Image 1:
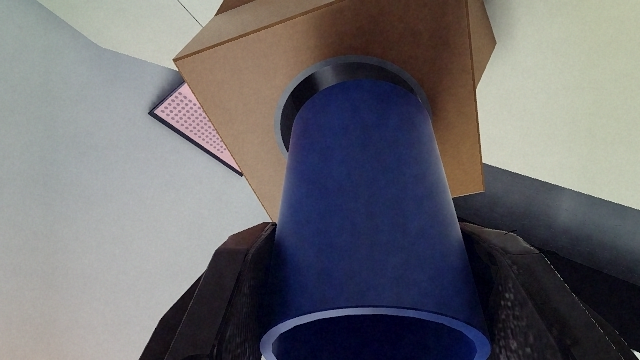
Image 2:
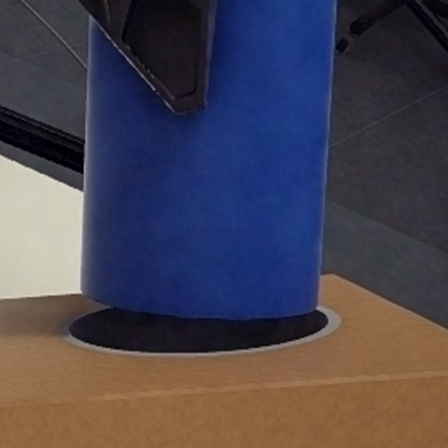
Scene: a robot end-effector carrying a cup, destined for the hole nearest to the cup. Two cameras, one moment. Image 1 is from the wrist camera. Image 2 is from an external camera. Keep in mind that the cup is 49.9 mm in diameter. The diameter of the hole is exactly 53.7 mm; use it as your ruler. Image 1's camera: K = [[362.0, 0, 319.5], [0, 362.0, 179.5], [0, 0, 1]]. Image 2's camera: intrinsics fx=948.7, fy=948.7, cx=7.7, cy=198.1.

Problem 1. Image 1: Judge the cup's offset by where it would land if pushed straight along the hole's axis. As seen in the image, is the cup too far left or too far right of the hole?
Too far right

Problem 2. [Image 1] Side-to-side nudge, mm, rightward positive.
-3.2 mm

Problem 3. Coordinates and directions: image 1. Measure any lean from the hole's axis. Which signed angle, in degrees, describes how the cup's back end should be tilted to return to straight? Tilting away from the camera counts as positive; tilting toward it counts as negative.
-6°

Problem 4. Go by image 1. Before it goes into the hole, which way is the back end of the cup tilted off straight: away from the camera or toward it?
The back end is tilted 6° away from the camera.
